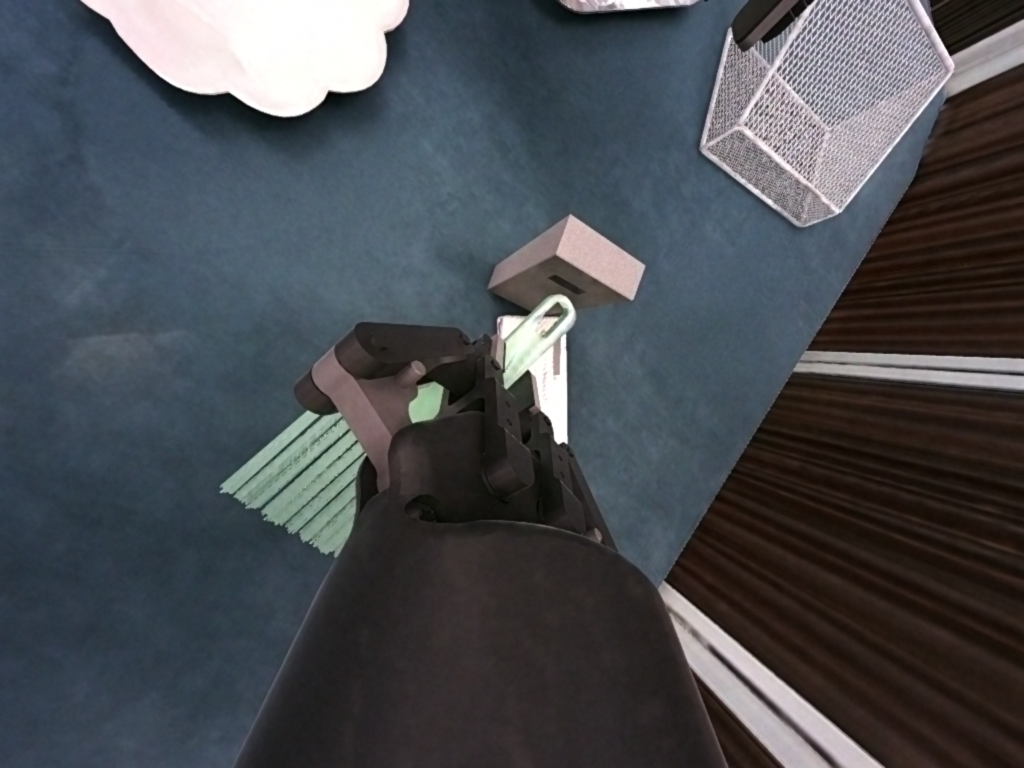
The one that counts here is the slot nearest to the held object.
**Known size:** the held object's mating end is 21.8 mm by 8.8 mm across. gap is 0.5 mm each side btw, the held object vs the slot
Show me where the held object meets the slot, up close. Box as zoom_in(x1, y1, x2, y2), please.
zoom_in(470, 250, 640, 420)
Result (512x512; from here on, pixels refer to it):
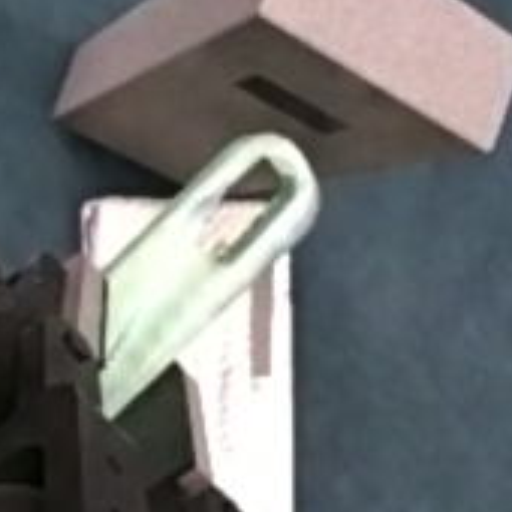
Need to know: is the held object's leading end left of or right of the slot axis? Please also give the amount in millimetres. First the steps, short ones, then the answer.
Leading end at (297, 159), slot at (292, 106)
Gap along the axis ≈ 9.4 mm
Pushed straight in, it lands at (313, 114)
Its miss has a component of 23.0 px right
Scale that way ≈ 5.17 px/mm
Offset = 23.0 / 5.17 = 4.4 mm
So: right, 4.4 mm
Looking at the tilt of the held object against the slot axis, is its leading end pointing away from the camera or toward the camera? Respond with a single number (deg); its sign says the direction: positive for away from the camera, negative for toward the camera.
+4
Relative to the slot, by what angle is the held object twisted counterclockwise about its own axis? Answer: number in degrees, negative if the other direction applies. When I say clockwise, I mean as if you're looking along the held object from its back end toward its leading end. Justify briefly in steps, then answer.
Across its leading end, its midline runs from (277, 130) to (317, 186)
Matched to the slot, that would run from (277, 130) to (317, 186)
So it's rolled about 0°
So: 0
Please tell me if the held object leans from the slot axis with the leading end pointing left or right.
right
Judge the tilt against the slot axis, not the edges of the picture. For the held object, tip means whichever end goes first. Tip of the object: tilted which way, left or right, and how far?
26° to the right
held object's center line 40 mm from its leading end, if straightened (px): (227, 352)
